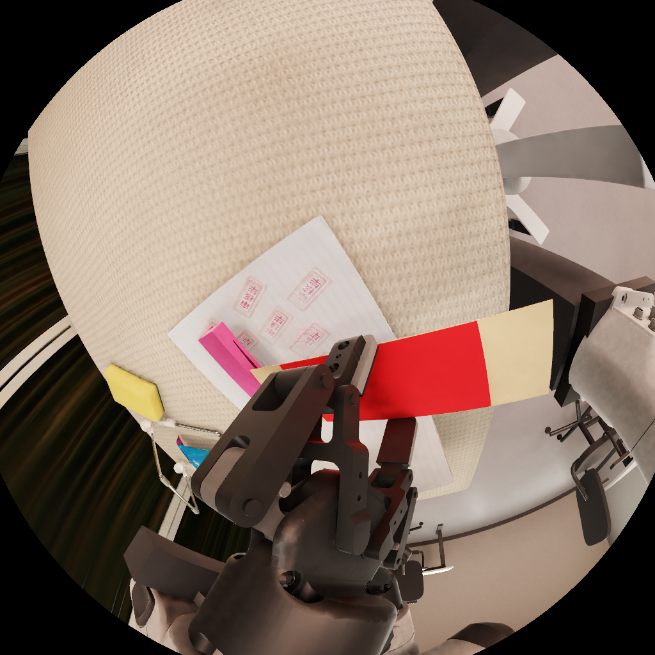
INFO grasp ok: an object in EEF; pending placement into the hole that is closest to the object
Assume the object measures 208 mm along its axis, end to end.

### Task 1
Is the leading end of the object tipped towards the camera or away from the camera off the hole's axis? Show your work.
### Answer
If it were straight, the object would be seen about 36° from end-on
It's seen about 42° from end-on
Its rear end leans 42 - 36 = 6° away from the camera, so its leading end points towards the camera
Final answer: towards
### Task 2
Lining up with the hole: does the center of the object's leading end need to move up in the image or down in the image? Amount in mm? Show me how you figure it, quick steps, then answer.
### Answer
Leading end at [274, 398], hole at [258, 370]
Gap along the axis ≈ 8.5 mm
Pushed straight in, it lands at [268, 398]
Its miss has a component of 29.6 px down in the image
Scale that way ≈ 1.11 px/mm
Offset = 29.6 / 1.11 = 26.7 mm
Final answer: up, 26.7 mm
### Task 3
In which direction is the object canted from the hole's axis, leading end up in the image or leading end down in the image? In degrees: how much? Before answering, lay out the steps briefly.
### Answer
Leading end at [274, 398]
50 mm back along its center line: [318, 395]
If it were straight, that would be at [314, 395]
The difference has a component of 0.7 px down in the image
At about 1.34 px/mm, that's 0.7 / 1.34 = 0.5 mm
Its rear end leans asin(0.5 / 50) = 1° that way, so its leading end points up in the image
Final answer: up, 1 degree
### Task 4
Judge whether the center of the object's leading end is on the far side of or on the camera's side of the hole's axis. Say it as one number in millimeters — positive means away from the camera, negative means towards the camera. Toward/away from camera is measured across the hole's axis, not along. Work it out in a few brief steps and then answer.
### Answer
Leading end at [274, 398], hole at [258, 370]
Gap along the axis ≈ 8.5 mm
Pushed straight in, it lands at [268, 398]
Its miss has a component of 6.0 px away from the camera
Scale that way ≈ 0.92 px/mm
Offset = 6.0 / 0.92 = 6.5 mm
Final answer: 6.5
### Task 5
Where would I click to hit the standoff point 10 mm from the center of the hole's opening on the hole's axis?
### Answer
[264, 368]
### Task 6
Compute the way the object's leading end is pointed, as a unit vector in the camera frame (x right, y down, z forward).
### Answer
[-0.80, 0.23, 0.55]
